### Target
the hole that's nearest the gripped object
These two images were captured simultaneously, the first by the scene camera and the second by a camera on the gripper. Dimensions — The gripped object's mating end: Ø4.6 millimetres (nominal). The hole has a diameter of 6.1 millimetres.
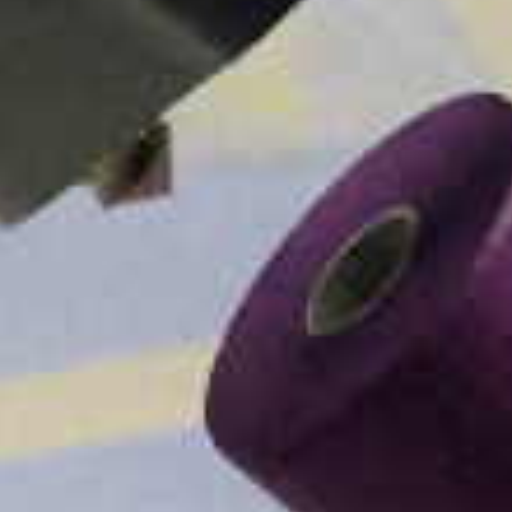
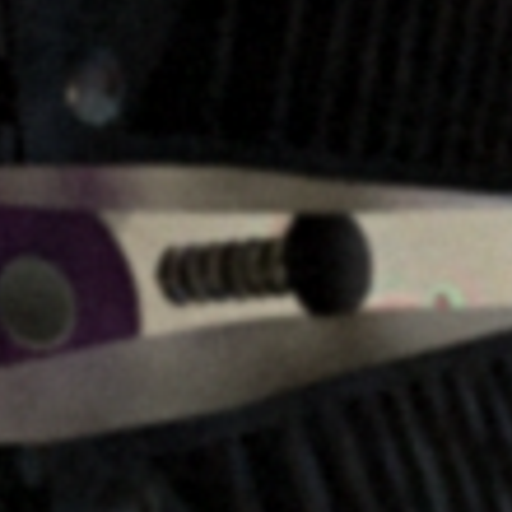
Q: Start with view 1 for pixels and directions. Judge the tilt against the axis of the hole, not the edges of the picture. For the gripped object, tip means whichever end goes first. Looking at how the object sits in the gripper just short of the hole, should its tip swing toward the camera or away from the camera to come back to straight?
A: Its tip should swing 7° away from the camera.
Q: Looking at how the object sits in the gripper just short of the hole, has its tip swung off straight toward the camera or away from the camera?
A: Its tip has swung 7° toward the camera.
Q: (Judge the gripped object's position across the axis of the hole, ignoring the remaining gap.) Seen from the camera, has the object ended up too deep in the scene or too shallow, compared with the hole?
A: Too deep
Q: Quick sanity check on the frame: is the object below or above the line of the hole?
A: Below
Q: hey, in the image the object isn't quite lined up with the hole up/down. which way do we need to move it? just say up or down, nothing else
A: up
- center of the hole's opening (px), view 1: (362, 271)
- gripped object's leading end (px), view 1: (172, 194)
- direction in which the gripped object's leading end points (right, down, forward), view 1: [0.78, 0.59, 0.22]
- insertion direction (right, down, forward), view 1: [0.72, 0.60, 0.34]
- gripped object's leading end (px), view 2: (154, 278)
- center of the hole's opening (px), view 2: (36, 303)
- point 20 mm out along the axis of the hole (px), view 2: (255, 263)
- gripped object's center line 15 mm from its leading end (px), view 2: (339, 260)
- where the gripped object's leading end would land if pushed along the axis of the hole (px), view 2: (68, 294)
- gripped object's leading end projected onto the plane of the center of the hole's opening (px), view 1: (312, 311)
